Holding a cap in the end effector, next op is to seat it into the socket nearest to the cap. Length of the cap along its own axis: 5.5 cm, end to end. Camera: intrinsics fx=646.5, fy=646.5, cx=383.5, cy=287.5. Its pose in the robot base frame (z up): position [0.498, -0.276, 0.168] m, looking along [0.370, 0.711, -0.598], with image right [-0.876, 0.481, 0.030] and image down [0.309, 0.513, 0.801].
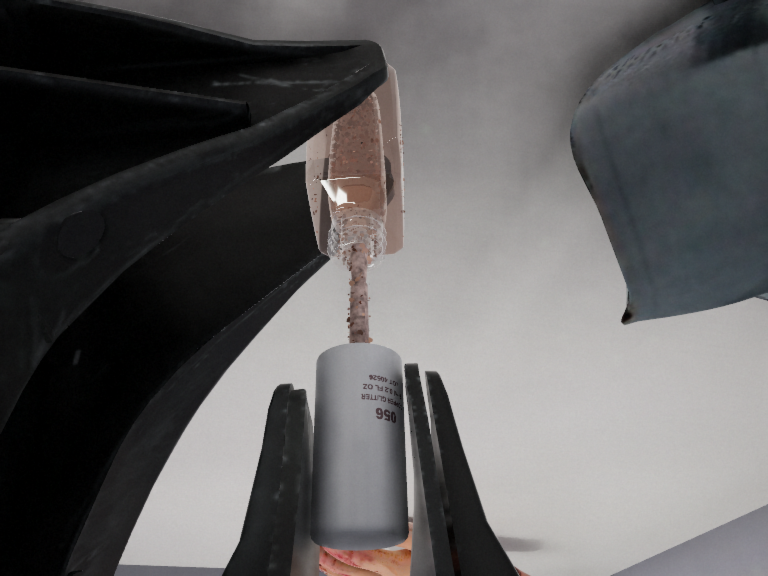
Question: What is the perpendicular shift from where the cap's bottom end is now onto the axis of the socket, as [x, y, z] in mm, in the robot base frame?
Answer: [3.2, 4.4, 0.0]
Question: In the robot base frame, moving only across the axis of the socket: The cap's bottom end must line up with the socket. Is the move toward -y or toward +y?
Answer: +y
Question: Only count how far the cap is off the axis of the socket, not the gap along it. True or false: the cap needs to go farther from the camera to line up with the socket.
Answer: True
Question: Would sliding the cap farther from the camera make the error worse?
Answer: No
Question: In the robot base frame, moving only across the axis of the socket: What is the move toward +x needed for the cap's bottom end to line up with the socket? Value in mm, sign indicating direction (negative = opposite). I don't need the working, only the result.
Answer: 3.2
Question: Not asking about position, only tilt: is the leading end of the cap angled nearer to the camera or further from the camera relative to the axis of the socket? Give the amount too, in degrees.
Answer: nearer, 3.8°
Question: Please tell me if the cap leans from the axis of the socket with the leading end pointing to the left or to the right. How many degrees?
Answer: right, 0.3°
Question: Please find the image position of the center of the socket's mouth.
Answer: (356, 258)
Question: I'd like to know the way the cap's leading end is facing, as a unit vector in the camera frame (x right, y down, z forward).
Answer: [-0.02, -0.84, 0.54]
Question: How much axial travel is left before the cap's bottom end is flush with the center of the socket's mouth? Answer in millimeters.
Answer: 1.0 mm
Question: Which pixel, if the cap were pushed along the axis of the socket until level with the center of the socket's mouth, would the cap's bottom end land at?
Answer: (359, 240)
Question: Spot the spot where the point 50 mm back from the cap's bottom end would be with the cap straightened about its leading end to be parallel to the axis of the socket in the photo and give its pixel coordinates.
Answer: (362, 504)
